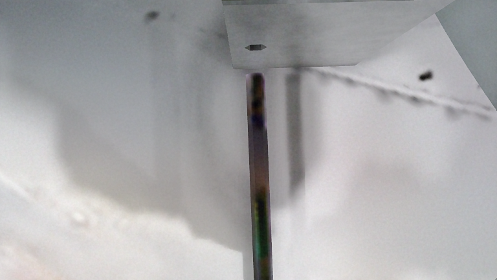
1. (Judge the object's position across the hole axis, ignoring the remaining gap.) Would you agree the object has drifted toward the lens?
No
